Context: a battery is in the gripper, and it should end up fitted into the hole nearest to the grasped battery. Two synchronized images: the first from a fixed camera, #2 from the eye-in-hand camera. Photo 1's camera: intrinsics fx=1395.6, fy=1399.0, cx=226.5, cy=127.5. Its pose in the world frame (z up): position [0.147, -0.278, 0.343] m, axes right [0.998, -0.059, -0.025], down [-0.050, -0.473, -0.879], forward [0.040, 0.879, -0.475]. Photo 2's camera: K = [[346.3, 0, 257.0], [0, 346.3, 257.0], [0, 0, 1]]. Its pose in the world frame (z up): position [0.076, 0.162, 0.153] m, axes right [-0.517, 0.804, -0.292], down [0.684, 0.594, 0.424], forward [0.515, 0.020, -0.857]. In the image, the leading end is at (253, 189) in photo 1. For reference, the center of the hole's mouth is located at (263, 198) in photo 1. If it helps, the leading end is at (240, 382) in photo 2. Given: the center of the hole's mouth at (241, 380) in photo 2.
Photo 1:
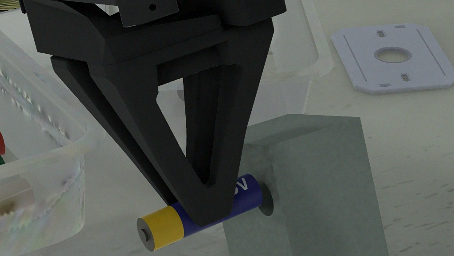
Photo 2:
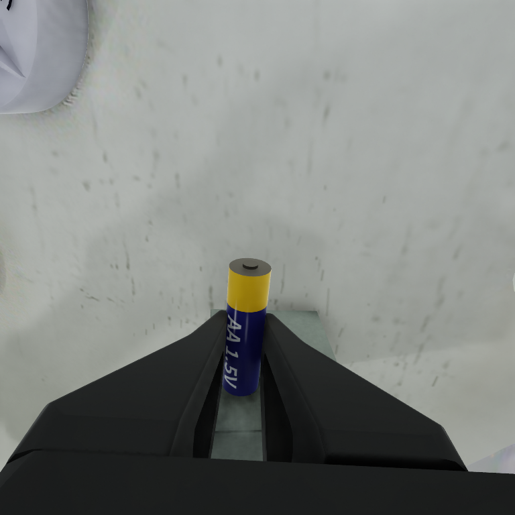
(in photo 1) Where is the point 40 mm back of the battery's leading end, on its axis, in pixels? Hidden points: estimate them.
(164, 226)
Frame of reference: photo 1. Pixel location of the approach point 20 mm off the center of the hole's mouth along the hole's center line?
(219, 212)
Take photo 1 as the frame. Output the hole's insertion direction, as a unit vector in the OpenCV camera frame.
[0.86, -0.26, 0.44]
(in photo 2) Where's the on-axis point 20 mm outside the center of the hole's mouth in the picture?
(245, 341)
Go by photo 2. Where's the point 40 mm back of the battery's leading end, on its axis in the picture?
(248, 289)
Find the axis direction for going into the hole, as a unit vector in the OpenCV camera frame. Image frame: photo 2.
[-0.09, 0.88, 0.47]
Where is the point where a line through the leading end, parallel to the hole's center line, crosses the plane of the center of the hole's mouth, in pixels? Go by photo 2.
(239, 390)
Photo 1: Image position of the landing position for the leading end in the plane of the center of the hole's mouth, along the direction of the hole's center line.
(262, 186)
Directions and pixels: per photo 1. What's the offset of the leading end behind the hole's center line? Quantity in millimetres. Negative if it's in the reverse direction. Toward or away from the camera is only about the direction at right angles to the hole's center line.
-2
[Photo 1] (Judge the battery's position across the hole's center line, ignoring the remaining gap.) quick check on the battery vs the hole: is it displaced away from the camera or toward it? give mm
toward the camera, 2 mm
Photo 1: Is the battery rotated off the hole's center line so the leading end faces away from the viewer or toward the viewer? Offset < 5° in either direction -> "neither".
neither
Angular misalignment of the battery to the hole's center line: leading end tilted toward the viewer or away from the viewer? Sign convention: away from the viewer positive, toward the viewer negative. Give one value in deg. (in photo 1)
-1
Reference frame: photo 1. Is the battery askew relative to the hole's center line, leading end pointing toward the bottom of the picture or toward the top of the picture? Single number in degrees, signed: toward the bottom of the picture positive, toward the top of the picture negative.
-4
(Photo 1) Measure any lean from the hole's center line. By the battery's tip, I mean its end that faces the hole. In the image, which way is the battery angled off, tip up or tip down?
Tip up
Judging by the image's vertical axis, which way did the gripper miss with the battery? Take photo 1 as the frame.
Up
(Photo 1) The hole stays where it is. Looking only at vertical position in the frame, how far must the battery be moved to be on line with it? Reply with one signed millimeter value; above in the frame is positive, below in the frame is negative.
-4 mm
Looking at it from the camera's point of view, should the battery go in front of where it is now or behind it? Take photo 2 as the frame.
behind
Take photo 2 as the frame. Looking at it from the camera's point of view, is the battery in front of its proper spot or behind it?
front
